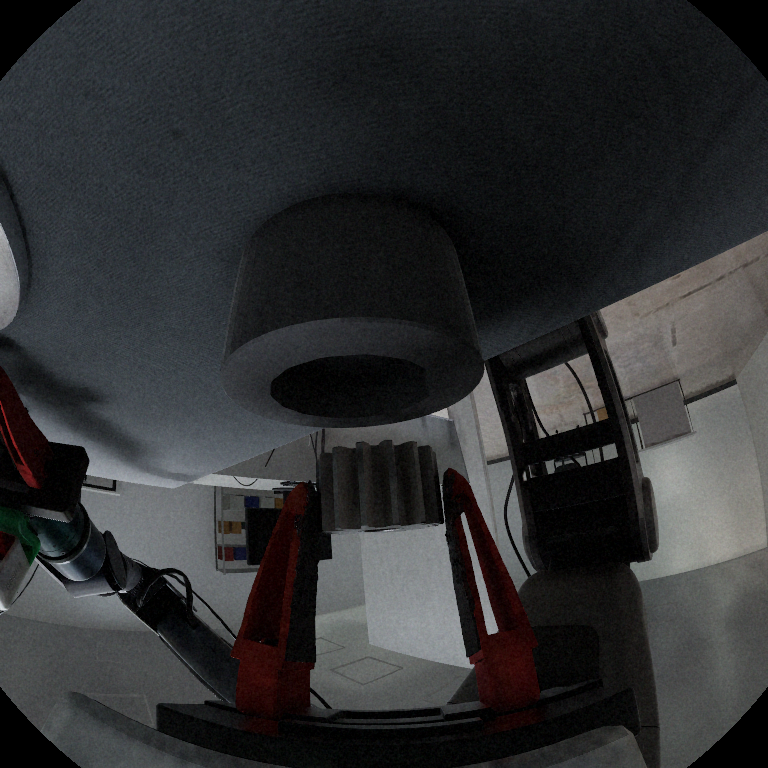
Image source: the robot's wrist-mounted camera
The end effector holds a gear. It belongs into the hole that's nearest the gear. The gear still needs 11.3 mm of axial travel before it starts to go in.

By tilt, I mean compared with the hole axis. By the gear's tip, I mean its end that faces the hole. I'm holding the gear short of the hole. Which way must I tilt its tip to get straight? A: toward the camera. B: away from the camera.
A
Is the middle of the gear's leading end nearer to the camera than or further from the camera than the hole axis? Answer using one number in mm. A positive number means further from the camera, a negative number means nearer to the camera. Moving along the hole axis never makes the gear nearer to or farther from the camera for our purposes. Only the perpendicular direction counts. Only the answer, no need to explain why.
+36
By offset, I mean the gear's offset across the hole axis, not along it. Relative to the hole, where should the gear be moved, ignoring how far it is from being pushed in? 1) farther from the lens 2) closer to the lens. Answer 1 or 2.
2
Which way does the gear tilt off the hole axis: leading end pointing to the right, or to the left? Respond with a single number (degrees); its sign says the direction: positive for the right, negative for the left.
0
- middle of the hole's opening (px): (353, 393)
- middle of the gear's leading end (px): (375, 458)
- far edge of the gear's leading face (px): (375, 472)
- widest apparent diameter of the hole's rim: 166 px
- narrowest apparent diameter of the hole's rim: 63 px
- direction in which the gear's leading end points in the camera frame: [-0.08, -0.88, 0.47]
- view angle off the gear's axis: 75°
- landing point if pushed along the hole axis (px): (373, 428)
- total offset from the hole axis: 37 mm
